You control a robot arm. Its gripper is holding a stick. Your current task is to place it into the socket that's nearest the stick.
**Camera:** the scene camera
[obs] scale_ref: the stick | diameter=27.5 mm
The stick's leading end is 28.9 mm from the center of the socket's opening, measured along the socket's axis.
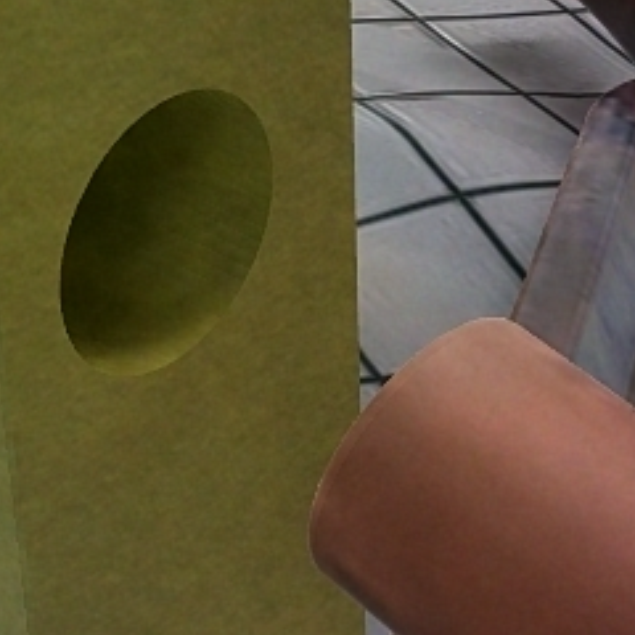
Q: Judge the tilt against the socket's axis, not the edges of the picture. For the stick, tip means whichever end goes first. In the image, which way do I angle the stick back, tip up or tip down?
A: Tip down

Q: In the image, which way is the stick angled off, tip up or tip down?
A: Tip up

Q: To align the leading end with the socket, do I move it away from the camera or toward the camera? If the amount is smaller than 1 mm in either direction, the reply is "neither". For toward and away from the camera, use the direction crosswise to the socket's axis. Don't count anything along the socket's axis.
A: Toward

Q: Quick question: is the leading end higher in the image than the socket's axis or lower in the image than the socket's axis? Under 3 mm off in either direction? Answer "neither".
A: Lower

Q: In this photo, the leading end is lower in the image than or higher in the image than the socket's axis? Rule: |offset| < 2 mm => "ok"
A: Lower

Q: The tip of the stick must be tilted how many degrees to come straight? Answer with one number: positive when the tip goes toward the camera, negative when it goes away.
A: -7.9°

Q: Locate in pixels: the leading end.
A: (409, 441)

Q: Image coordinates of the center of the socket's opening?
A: (169, 234)

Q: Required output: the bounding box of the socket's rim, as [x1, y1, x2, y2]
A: [59, 89, 272, 376]

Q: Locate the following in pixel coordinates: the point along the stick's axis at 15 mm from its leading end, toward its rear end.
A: (546, 546)

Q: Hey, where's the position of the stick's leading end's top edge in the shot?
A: (502, 314)

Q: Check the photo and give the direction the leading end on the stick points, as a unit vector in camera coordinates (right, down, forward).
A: [-0.62, -0.51, 0.59]

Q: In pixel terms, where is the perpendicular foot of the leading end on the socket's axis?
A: (416, 353)

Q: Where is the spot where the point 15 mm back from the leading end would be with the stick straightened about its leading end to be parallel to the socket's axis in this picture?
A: (554, 515)

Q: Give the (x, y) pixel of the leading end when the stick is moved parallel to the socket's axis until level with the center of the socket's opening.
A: (167, 316)

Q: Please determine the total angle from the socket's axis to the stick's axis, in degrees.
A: 12.8 deg
